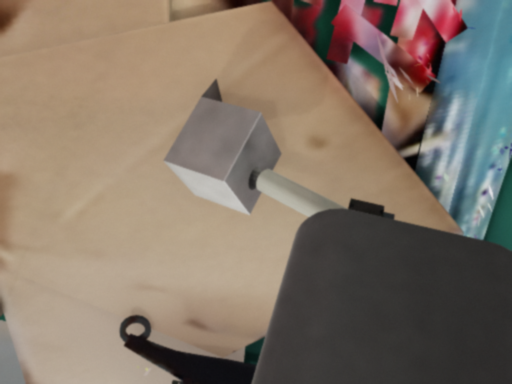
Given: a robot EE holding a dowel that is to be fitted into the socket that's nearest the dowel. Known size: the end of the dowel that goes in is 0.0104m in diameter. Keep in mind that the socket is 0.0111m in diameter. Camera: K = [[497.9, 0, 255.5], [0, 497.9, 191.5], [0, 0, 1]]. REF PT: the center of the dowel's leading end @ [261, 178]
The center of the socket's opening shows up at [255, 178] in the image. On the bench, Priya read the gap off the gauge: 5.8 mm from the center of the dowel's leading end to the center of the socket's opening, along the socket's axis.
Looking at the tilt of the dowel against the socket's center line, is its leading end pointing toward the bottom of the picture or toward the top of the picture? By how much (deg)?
up, 8°

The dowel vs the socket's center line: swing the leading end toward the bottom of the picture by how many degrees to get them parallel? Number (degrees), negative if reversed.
+8

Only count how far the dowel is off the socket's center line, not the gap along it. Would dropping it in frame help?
Yes

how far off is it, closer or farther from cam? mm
closer, 4.8 mm

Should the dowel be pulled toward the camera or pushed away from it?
pushed

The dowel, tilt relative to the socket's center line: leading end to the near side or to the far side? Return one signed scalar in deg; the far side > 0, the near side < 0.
0

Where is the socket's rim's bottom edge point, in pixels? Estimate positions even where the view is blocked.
[251, 189]

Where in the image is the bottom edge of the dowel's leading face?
[256, 189]

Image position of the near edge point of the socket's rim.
[249, 176]

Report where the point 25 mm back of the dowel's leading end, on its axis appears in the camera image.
[308, 203]

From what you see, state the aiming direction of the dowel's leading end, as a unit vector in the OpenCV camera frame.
[-0.79, -0.43, 0.43]

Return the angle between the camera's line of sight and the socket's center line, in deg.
63°

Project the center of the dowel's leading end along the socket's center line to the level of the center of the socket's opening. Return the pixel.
[251, 175]

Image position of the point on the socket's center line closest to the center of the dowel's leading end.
[265, 181]
